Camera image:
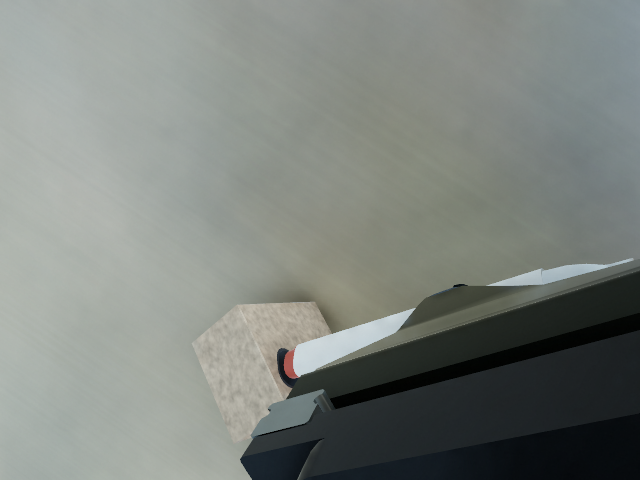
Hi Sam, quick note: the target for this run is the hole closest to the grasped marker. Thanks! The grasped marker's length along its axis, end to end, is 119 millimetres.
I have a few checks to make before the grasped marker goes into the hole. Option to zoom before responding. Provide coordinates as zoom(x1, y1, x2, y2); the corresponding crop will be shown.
zoom(220, 240, 410, 430)
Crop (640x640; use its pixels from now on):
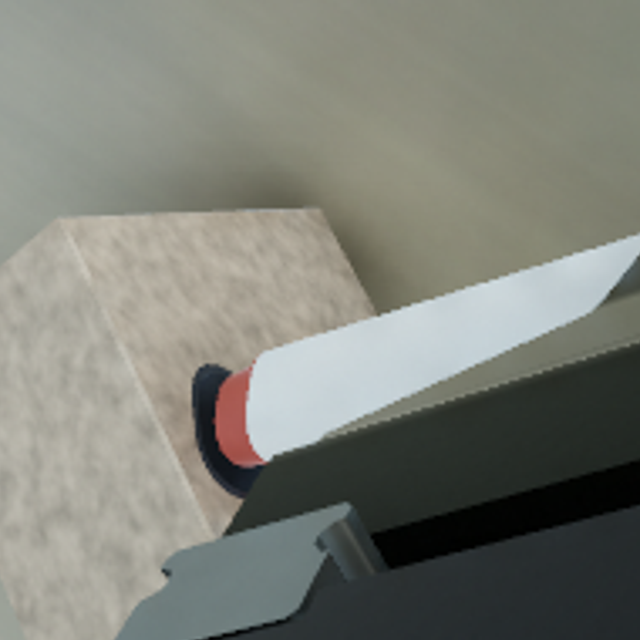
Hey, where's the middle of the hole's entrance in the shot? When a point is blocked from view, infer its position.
(242, 435)
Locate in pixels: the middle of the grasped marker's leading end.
(241, 423)
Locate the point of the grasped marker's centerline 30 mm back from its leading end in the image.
(461, 361)
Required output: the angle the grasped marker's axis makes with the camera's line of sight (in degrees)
49 deg
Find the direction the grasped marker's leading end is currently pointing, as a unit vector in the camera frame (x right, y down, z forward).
[-0.76, 0.34, 0.55]
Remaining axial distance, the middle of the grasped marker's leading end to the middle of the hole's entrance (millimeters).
5.1 mm
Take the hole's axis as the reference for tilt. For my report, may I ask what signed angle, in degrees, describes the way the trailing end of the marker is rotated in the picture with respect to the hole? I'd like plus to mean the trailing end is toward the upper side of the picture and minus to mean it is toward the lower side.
-15°
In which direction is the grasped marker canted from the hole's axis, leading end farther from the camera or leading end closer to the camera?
farther
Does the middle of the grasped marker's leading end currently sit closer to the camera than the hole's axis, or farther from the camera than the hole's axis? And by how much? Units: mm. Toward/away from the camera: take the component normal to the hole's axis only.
closer, 6.2 mm
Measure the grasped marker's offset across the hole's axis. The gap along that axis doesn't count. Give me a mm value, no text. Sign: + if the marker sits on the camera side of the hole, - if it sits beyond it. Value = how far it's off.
6.2
